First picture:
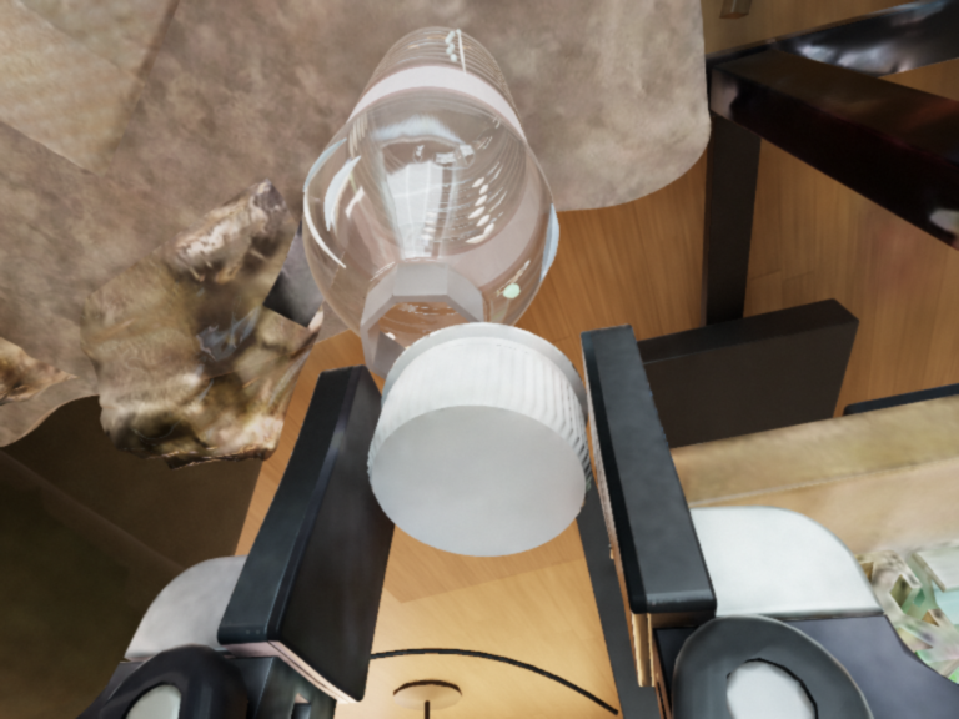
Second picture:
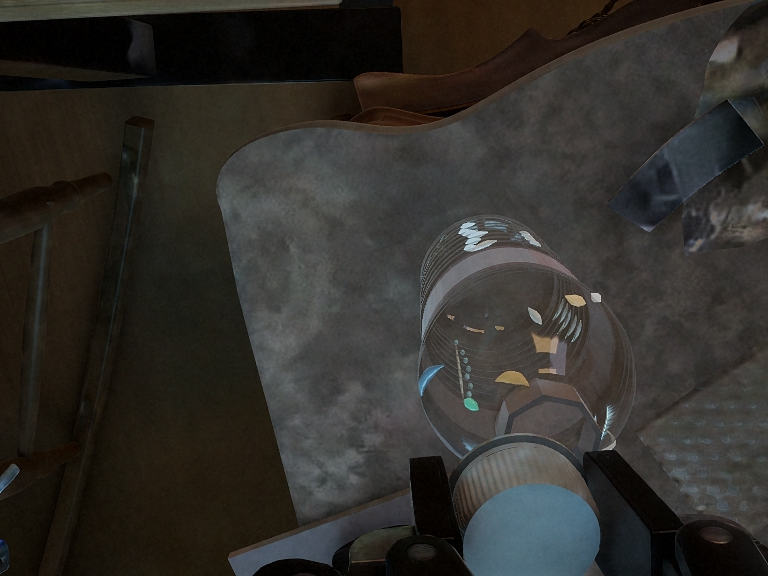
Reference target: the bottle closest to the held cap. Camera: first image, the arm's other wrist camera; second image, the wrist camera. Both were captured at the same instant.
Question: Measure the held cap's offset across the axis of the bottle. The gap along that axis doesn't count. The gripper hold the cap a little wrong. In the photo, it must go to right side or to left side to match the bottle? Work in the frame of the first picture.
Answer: Left side

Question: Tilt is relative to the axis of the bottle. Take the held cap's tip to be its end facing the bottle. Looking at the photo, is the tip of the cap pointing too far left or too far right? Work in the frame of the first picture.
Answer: It's pointing too far right.

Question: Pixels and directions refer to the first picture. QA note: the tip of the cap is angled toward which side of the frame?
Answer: Right

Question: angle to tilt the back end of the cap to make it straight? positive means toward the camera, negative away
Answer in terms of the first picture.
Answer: -5°

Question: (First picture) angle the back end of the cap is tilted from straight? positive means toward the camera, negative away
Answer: +5°

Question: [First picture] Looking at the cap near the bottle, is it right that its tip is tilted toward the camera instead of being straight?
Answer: No

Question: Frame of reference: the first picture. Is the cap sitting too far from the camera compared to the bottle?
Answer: No

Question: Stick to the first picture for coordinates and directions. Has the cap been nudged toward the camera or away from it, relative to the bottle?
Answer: Toward it

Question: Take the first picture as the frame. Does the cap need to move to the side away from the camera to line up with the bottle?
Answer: Yes
